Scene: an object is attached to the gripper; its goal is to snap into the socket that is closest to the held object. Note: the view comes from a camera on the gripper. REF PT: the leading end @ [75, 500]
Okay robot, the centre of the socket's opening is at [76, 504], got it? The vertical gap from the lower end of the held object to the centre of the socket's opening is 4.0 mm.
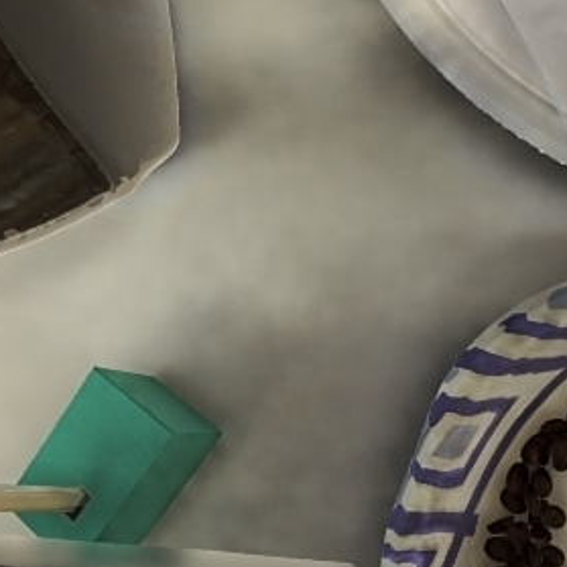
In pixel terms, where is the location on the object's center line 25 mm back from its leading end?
[22, 499]

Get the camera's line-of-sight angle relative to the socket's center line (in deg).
30°

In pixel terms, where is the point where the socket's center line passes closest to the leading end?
[69, 505]

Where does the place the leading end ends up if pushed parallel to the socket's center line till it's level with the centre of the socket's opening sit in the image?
[82, 499]

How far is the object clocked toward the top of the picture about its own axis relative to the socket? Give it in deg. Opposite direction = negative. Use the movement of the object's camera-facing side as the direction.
+1

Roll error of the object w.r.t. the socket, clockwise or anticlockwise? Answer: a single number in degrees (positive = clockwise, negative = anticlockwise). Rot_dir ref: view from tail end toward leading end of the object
-1

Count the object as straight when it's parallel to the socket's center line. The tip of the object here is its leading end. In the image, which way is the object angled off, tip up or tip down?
Tip down

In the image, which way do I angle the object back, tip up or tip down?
Tip up

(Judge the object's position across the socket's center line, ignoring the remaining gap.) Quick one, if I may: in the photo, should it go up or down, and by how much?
Down, 1 mm

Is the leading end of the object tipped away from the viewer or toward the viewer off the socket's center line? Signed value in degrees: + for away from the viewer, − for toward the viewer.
-4

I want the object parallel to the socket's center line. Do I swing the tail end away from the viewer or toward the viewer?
toward
